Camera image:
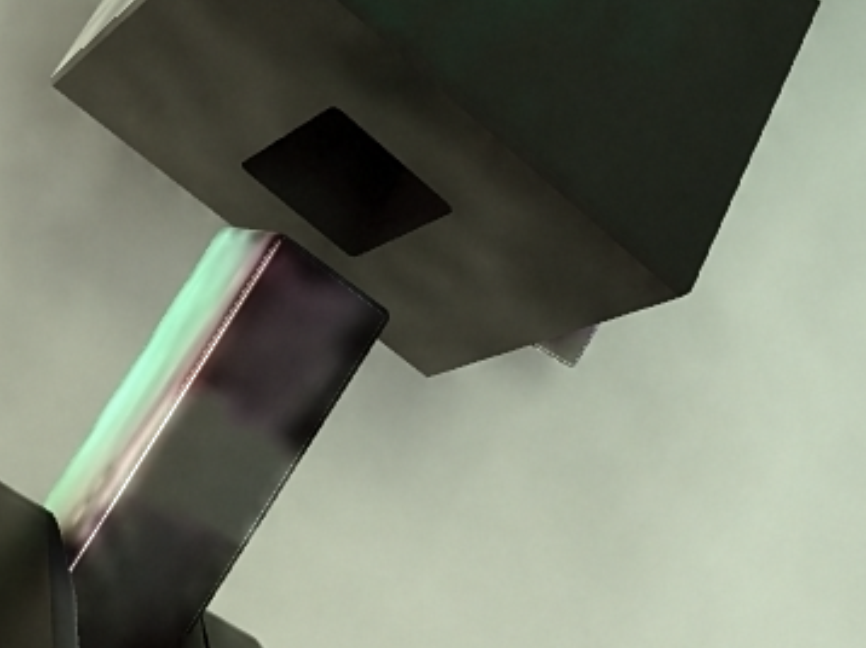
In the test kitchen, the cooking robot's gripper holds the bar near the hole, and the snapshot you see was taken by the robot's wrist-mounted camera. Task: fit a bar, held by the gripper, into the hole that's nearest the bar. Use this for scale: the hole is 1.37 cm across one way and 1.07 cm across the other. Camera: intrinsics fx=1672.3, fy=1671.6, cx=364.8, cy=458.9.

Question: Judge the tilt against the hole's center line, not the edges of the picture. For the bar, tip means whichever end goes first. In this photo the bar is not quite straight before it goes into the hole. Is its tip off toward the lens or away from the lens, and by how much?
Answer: Toward the lens, 19°

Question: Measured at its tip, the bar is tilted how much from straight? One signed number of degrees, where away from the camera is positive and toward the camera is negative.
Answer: -19°

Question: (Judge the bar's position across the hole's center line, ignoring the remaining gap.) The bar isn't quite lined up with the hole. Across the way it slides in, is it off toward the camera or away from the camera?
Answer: toward

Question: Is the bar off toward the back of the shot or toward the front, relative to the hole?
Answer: Toward the front

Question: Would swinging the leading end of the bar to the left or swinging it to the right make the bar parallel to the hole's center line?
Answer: left

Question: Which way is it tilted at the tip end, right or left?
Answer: right

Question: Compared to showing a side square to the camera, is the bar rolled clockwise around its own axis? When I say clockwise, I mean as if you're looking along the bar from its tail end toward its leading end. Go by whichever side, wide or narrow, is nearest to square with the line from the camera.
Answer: yes

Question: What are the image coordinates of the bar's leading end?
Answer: x=306, y=267

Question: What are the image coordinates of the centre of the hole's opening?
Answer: x=344, y=186

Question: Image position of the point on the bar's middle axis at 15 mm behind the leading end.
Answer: x=176, y=468

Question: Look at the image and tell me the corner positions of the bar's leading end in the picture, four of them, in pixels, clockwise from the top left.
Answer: x=220, y=222, x=280, y=228, x=398, y=314, x=328, y=300

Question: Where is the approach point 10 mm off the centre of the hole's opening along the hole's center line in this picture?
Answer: x=277, y=304

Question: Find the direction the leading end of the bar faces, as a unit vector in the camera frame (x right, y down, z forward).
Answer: [0.54, -0.84, 0.07]

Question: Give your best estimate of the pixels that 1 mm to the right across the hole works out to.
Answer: 15.0

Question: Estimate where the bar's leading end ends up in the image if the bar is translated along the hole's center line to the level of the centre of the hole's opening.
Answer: x=364, y=163
